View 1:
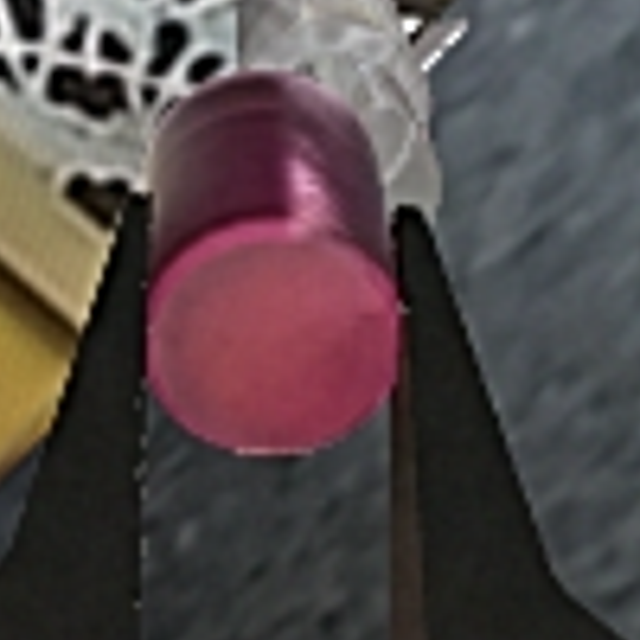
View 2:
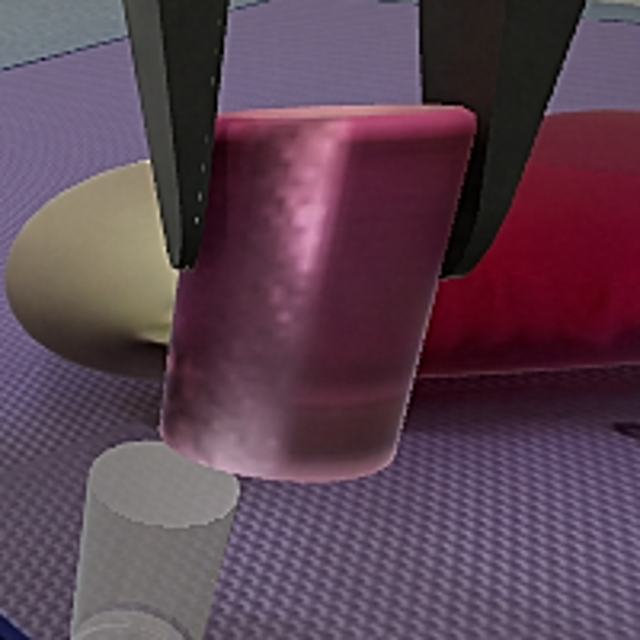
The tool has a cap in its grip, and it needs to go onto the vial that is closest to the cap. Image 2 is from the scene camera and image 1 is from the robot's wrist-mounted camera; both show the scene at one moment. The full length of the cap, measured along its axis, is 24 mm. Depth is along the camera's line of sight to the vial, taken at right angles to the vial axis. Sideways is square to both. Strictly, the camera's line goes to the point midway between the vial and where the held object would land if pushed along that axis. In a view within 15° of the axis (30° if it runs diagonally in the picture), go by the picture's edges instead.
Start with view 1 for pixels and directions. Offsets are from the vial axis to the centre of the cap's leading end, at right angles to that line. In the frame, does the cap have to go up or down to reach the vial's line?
It has to go down in the frame.
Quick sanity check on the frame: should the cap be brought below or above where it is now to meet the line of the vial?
Below
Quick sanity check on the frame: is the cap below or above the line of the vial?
Above
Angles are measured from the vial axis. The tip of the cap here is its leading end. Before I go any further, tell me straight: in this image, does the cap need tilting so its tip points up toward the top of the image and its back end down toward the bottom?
No
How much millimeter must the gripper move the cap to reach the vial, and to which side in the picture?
7.2 mm to the right
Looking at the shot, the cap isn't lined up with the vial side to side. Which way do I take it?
Right
